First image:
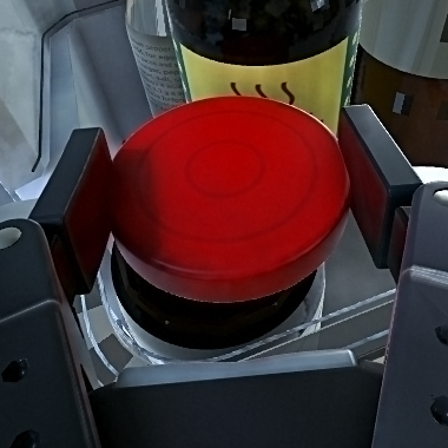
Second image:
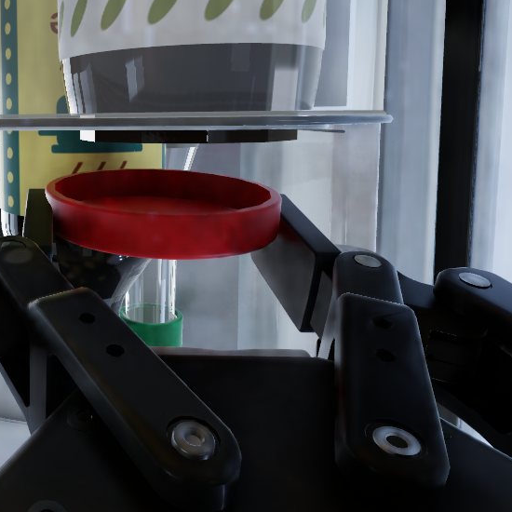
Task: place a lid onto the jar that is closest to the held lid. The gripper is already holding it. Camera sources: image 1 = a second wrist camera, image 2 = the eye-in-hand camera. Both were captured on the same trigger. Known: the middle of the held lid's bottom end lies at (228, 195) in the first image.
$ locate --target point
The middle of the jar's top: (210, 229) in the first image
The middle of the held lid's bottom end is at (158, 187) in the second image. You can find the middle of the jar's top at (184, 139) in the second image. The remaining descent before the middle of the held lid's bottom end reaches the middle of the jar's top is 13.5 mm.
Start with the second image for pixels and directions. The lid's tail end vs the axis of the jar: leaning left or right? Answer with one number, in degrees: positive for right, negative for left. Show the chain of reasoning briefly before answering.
Leading end at (158, 187)
10 mm back along its center line: (157, 221)
If it were straight, that would be at (158, 222)
The difference has a component of 0.7 px left
At about 3.6 px/mm, that's 0.7 / 3.6 = 0.2 mm
Its tail end leans asin(0.2 / 10) = 1° that way, so its leading end points right
Answer: -1

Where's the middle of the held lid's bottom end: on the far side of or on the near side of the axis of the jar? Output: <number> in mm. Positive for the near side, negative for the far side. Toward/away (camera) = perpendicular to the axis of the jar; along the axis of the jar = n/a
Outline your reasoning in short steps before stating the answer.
The second image: leading end at (158, 187), jar at (184, 139)
The first image: leading end at (228, 195), jar at (210, 229)
Let g be the gap along the axis, d the offset away from the second image's camera, and s the offset to the right in the second image
s ≈ -6.9 mm
In the second image it looks 13.5 mm out along the axis: 1.0 g - 0.04 d = 13.5
In the first image it looks 8.0 mm out along the axis: 0.55 g + 0.84 d - 0.06 s = 8.0
Solving: g = 13.5 mm, d = 0.2 mm
Answer: -0.2

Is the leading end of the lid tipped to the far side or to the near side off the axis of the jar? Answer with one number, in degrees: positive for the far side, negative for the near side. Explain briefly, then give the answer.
Leading end at (158, 187)
10 mm back along its center line: (157, 221)
If it were straight, that would be at (158, 222)
The difference has a component of 0.5 px to the far side
At about 0.65 px/mm, that's 0.5 / 0.65 = 0.8 mm
Its tail end leans asin(0.8 / 10) = 5° that way, so its leading end points to the near side
Answer: -5
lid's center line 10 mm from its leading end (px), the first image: (225, 169)
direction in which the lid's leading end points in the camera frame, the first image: [0.08, 0.70, 0.71]
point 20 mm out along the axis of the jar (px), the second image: (183, 211)
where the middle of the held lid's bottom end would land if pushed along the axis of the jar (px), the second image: (159, 139)
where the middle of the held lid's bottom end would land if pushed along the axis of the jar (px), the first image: (232, 222)
